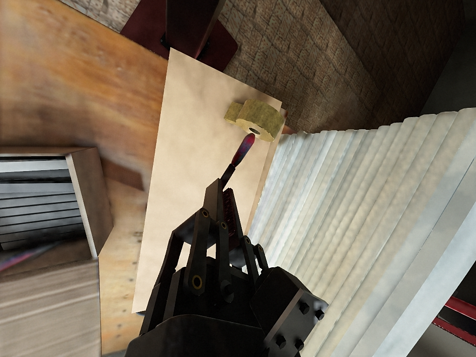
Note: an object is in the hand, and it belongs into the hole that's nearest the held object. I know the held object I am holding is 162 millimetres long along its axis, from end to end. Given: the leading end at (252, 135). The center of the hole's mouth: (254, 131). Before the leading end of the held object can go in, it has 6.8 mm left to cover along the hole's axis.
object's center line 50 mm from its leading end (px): (236, 160)
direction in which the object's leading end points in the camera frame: [0.48, -0.81, 0.34]
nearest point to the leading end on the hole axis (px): (252, 135)
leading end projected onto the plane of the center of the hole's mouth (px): (254, 131)
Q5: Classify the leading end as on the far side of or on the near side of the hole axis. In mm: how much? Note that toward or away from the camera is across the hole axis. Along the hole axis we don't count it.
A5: Hard to tell from this view: somewhere between 20 mm to the near side and 5 mm to the far side. A closer look or another angle would help.
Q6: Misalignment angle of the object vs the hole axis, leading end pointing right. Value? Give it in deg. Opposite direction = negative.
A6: 3
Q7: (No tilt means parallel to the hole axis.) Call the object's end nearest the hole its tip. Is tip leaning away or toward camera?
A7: away
